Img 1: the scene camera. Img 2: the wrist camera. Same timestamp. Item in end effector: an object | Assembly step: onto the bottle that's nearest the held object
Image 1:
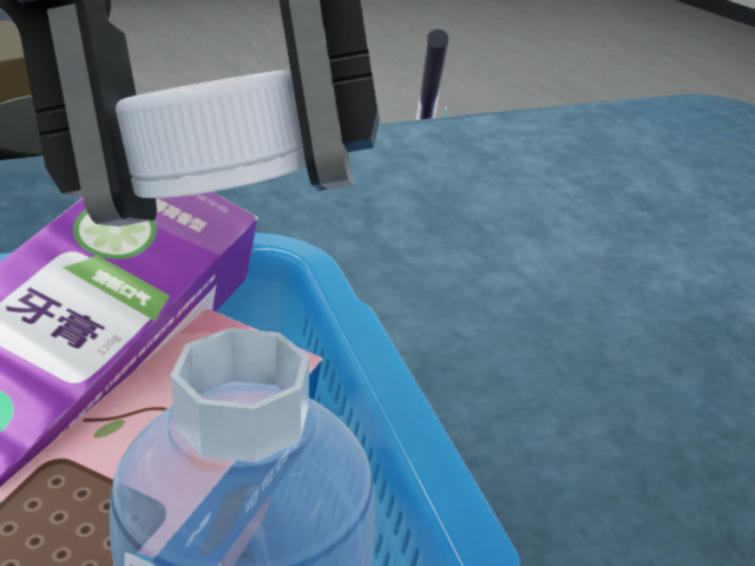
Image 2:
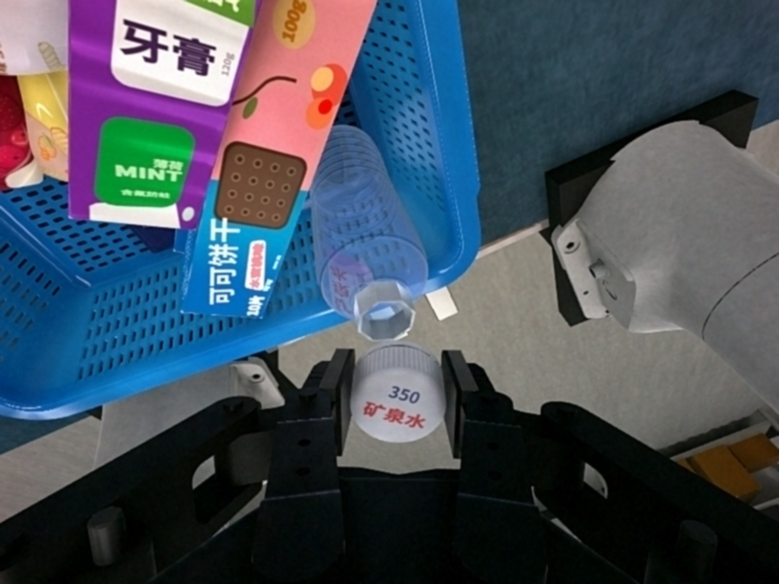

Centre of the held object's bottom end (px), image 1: (224, 176)
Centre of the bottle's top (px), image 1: (242, 365)
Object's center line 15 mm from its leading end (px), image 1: (207, 95)
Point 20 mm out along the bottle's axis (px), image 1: (240, 279)
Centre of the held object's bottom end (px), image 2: (397, 377)
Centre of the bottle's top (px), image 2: (386, 321)
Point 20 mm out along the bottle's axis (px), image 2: (396, 355)
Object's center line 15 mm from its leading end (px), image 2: (398, 405)
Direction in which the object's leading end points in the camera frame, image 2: [0.01, -0.45, 0.89]
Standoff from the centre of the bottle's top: 36.9 mm
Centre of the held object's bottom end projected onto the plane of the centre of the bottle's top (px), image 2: (379, 309)
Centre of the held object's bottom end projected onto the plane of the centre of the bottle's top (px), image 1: (229, 340)
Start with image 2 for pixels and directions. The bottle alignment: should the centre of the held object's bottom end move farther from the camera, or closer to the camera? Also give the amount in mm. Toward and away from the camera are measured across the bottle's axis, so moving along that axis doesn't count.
Farther, 9.0 mm
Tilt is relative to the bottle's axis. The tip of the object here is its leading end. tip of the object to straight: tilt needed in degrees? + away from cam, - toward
-17.3°
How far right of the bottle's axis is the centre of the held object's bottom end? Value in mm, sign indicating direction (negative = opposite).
-1.7
